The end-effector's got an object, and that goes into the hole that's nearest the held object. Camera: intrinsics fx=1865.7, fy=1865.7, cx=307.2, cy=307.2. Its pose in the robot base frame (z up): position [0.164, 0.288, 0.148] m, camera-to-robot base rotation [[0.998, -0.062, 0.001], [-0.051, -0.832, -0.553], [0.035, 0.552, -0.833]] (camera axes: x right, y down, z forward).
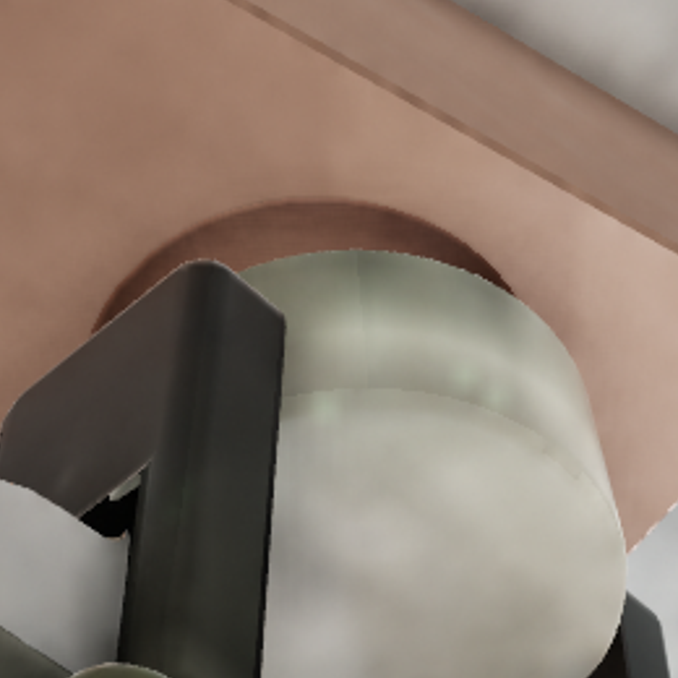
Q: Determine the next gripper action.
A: Move the object 2.3 mm left and 4.4 mm away from the camera. Then guide it straight in.
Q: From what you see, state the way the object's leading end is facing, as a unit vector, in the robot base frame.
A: [0.00, 0.02, -1.00]
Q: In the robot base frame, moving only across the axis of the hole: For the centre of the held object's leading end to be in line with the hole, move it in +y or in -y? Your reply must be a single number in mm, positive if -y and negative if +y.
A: 4.4
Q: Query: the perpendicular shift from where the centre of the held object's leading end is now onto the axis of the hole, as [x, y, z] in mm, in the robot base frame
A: [-2.3, -4.4, 0.0]
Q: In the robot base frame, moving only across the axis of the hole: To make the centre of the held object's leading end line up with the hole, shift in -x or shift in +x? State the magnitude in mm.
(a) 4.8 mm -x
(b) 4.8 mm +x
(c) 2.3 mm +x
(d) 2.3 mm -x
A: d
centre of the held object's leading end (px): [345, 455]
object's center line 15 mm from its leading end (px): [357, 596]
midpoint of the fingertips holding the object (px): [343, 504]
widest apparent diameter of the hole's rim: 458 px
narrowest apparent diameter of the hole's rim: 368 px
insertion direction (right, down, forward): [-0.04, -0.55, 0.83]
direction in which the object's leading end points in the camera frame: [-0.04, -0.57, 0.82]
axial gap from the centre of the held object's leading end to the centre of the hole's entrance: 13.9 mm
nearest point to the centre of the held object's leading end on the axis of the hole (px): [317, 504]
